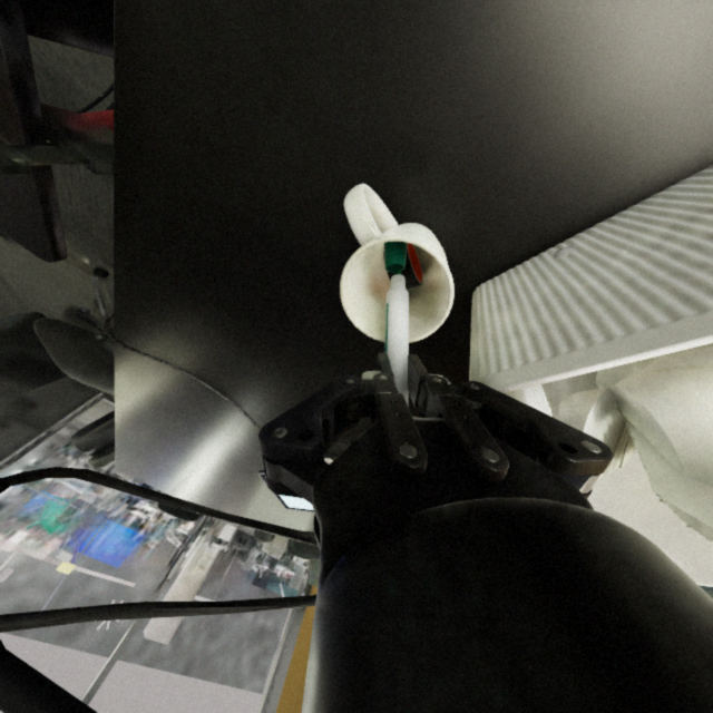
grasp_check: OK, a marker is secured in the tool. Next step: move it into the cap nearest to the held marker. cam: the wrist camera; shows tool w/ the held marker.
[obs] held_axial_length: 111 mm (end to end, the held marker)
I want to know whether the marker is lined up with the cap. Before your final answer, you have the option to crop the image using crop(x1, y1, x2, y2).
crop(320, 220, 440, 340)
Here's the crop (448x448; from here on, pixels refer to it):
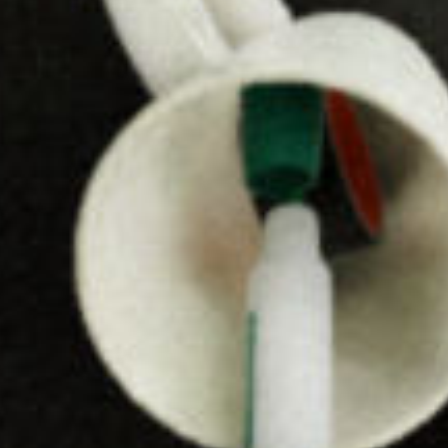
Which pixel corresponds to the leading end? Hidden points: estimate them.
[291, 189]
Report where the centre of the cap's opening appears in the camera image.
[281, 180]
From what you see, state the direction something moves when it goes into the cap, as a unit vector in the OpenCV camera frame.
[0.05, -0.99, 0.12]
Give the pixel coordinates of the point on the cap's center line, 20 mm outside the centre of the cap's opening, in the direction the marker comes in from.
[277, 265]
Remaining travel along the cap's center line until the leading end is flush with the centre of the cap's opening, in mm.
3.0 mm
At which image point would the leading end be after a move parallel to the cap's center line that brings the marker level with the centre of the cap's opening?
[292, 176]
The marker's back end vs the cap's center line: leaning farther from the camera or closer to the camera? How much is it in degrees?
closer, 6°
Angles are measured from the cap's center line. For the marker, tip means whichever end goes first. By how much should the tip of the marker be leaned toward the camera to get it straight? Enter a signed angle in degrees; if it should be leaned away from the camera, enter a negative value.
6°
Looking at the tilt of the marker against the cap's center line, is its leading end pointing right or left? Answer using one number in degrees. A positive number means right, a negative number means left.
-1
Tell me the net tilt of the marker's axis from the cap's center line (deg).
6°
